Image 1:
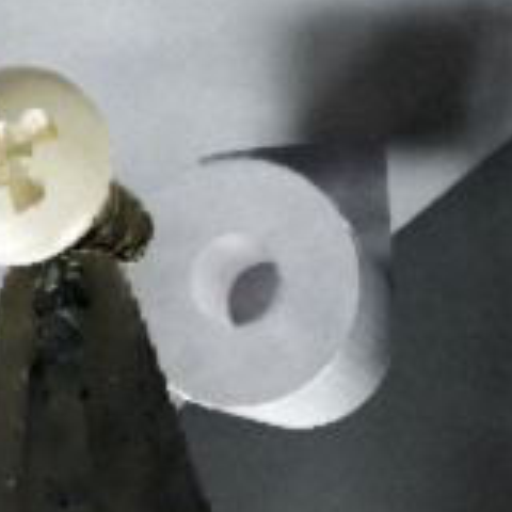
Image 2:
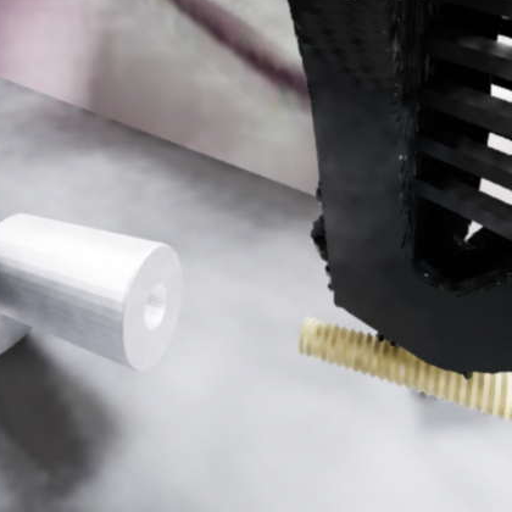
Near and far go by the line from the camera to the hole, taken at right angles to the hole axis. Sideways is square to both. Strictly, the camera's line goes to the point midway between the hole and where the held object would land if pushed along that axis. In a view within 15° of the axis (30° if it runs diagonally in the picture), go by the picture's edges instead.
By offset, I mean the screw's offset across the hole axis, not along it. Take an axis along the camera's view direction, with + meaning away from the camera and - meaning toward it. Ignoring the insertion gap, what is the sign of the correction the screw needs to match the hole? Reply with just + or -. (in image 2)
-
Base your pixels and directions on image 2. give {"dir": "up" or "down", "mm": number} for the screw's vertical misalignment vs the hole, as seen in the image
{"dir": "up", "mm": 2.5}
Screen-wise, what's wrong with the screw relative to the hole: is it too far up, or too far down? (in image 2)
It's too far up on the screen.
